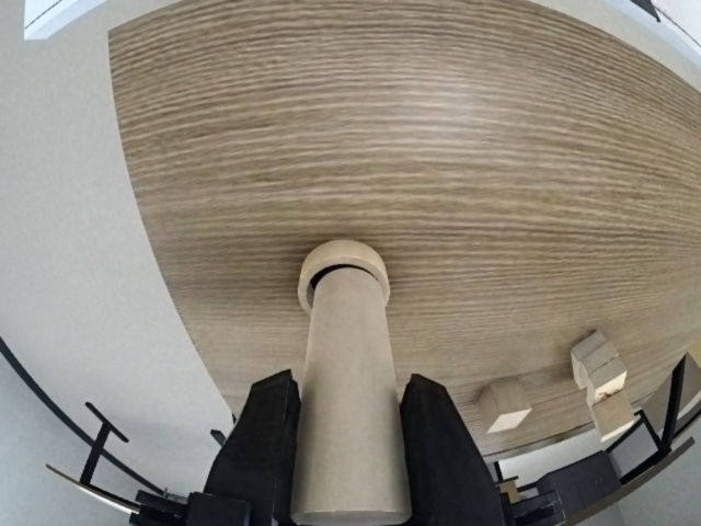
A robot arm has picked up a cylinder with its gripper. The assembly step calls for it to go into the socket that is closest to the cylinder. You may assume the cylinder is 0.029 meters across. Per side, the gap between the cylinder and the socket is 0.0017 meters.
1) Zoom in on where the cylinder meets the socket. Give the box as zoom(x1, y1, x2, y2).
zoom(190, 166, 550, 526)
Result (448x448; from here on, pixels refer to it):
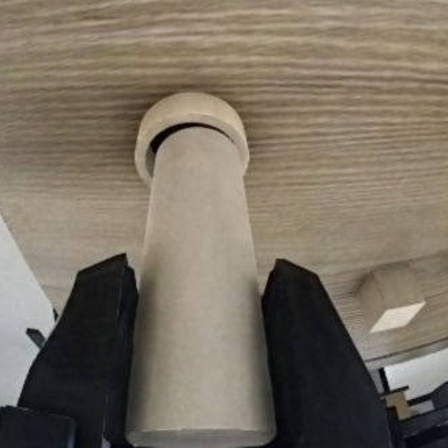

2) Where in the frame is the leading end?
[197, 162]

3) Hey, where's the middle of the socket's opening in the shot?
[191, 161]

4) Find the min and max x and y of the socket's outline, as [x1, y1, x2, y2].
[146, 123, 237, 194]

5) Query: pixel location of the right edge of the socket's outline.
[238, 160]

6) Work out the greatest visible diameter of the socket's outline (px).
92 px

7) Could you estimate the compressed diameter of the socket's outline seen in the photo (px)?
72 px

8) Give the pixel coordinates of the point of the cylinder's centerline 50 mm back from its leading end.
[198, 283]

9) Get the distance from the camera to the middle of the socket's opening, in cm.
13.4 cm

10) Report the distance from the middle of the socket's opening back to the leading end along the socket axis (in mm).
2.8 mm

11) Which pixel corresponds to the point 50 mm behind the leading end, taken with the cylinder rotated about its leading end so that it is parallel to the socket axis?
[201, 286]

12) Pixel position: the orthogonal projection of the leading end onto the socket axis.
[191, 166]

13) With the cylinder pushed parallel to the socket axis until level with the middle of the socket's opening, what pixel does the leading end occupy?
[197, 157]

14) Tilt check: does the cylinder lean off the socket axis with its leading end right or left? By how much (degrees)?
right, 1°

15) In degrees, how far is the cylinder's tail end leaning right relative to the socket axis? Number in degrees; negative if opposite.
-1

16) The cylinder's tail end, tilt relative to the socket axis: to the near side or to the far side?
near side

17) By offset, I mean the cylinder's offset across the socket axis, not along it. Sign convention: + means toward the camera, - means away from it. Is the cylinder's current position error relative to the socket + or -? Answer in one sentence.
The error is +.

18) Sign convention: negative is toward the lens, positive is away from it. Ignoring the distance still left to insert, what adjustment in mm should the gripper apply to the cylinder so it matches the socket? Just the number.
1.9
